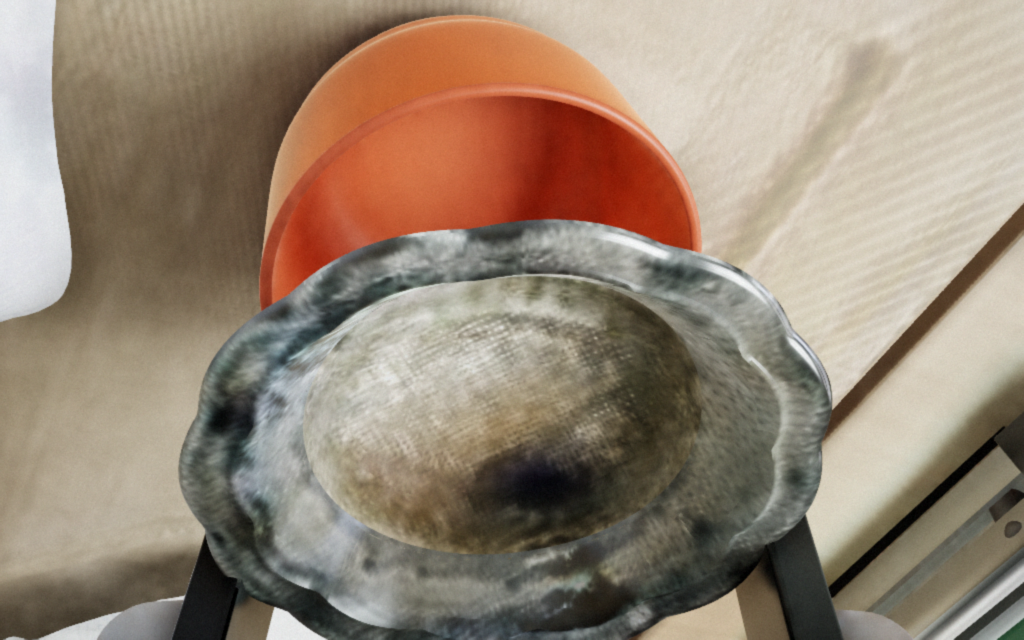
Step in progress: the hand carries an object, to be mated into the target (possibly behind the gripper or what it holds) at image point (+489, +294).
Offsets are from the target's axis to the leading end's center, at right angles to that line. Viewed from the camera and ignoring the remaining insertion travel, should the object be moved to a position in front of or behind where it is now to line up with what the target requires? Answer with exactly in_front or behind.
in_front

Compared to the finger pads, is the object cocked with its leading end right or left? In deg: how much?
4° left

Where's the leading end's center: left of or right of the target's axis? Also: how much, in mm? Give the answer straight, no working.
2 mm left

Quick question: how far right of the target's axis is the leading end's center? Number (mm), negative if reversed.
-2

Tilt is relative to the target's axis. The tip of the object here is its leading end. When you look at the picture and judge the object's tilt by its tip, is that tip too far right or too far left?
The tip is too far right.

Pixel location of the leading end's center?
(497, 357)

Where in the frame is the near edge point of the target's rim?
(437, 105)

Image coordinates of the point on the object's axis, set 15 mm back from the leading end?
(503, 421)

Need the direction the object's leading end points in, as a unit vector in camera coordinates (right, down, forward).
[-0.08, -0.63, 0.77]

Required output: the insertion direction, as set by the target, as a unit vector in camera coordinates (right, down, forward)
[-0.19, -0.61, 0.77]

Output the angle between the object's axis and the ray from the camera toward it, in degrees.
41

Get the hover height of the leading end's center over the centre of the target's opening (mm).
8

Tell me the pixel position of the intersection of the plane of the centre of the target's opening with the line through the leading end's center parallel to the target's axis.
(488, 325)

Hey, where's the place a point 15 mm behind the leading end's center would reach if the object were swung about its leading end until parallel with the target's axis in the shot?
(514, 420)

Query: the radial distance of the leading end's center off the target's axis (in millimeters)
7
